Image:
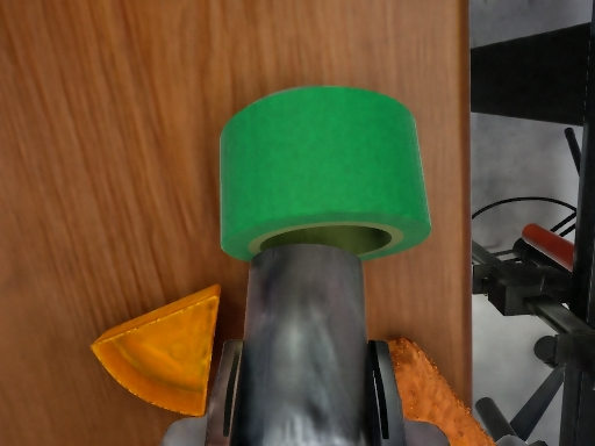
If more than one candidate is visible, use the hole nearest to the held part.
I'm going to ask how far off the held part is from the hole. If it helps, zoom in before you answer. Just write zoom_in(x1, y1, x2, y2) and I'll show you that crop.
zoom_in(170, 136, 480, 446)
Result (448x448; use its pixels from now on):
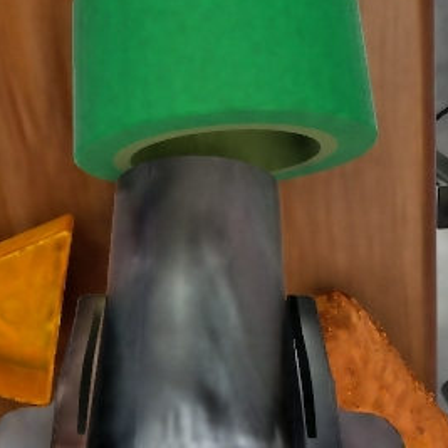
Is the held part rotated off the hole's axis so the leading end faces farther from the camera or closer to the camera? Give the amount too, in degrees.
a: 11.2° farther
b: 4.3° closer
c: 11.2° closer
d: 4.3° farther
a
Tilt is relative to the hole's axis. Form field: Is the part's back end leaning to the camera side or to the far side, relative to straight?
The back end leans 11.2° to the camera side.
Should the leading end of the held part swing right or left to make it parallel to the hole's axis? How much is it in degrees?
4.1° left
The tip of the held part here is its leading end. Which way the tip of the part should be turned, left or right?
It should be turned to the left.
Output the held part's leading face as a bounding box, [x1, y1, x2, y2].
[116, 155, 279, 218]
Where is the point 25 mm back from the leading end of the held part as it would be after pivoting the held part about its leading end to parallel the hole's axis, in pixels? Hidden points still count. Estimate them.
(203, 289)
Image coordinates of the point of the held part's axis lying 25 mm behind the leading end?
(195, 286)
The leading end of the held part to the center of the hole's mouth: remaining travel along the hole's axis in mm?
5.6 mm
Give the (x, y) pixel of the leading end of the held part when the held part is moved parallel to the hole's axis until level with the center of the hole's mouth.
(196, 169)
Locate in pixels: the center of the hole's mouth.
(224, 157)
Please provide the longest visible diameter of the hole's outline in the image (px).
191
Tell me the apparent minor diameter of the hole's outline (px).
47
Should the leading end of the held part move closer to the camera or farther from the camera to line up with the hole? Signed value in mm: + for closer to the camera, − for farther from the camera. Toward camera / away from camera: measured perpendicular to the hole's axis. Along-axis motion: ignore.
11.0
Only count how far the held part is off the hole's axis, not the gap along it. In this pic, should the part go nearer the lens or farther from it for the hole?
Nearer
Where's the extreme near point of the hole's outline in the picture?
(225, 130)
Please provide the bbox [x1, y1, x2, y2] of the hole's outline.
[130, 129, 320, 178]
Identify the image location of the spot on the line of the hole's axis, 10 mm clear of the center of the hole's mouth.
(227, 197)
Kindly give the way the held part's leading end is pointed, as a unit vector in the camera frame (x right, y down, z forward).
[0.03, -0.88, 0.47]
